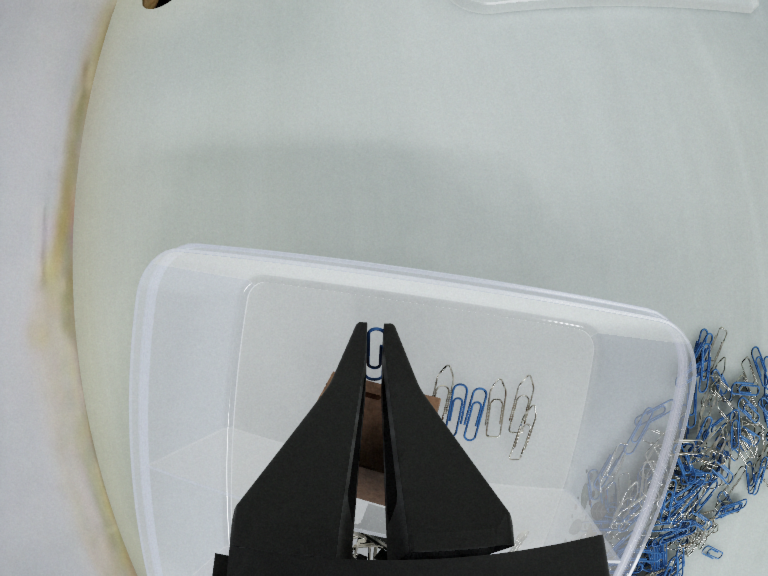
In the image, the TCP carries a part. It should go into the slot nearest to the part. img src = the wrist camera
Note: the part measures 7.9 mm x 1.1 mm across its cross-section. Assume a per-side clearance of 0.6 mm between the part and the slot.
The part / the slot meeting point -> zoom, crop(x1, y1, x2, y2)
crop(300, 290, 430, 420)
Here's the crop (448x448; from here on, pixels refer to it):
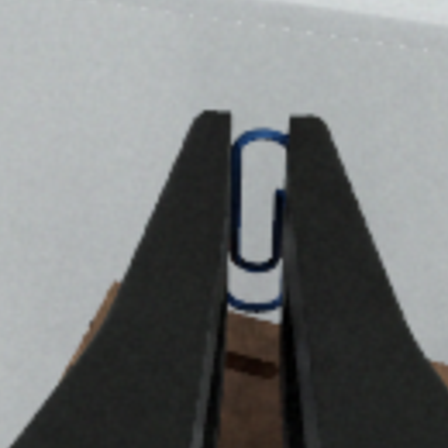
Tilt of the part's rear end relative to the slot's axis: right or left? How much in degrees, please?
Left, 0.3°
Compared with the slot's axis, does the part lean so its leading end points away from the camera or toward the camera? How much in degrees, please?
Away, 3.8°
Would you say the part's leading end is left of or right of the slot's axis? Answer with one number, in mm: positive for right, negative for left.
2
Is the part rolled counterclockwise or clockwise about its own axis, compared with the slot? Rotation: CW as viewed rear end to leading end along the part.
Counterclockwise
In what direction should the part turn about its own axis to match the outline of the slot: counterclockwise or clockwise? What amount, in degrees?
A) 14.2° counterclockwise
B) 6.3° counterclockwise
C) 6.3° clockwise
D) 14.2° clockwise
D
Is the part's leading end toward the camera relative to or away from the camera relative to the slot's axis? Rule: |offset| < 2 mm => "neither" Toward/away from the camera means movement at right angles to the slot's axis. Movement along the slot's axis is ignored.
Away
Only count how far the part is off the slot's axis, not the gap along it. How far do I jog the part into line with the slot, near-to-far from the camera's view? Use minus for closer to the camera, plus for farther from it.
-4 mm
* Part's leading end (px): [253, 311]
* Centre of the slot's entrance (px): [238, 362]
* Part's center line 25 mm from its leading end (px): [258, 151]
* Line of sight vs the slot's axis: 38.7°
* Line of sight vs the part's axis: 37.2°
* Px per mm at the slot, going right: 9.2
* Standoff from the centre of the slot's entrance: 4 mm
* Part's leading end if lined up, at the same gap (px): [238, 337]
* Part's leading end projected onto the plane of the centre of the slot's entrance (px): [252, 336]
